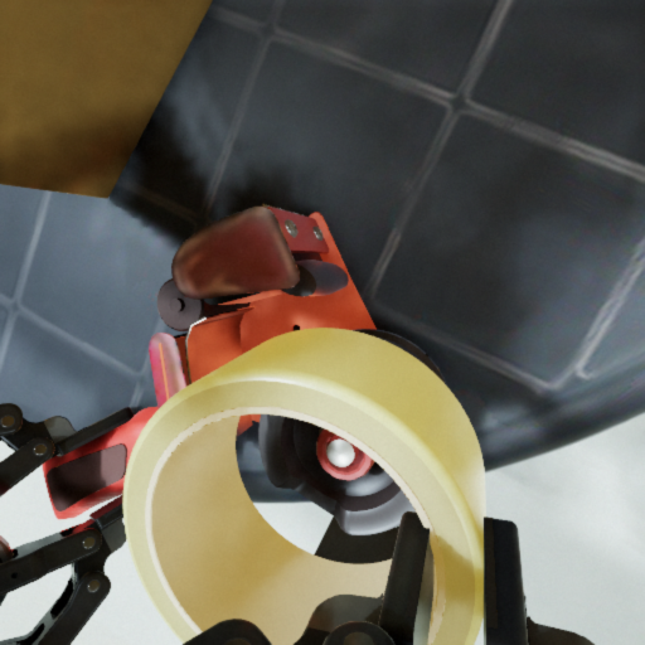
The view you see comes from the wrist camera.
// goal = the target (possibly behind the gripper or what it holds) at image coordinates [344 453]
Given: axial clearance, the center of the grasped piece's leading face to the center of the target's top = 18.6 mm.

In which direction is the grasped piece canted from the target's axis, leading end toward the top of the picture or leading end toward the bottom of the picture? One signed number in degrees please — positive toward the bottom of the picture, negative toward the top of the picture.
-5
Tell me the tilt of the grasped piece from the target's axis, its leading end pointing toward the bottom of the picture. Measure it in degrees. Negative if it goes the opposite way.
-5
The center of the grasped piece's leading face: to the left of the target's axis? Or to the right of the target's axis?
Right
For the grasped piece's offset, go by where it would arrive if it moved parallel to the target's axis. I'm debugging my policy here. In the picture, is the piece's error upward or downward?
Upward
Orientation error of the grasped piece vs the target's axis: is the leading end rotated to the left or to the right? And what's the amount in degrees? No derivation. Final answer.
Right, 2°
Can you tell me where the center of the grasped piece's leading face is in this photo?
(335, 465)
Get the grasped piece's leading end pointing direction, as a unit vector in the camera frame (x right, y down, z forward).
[0.30, -0.20, 0.93]
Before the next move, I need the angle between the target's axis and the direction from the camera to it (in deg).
26°
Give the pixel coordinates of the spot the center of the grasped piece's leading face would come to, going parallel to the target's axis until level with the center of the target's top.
(347, 445)
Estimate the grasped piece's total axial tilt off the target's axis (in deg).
5°
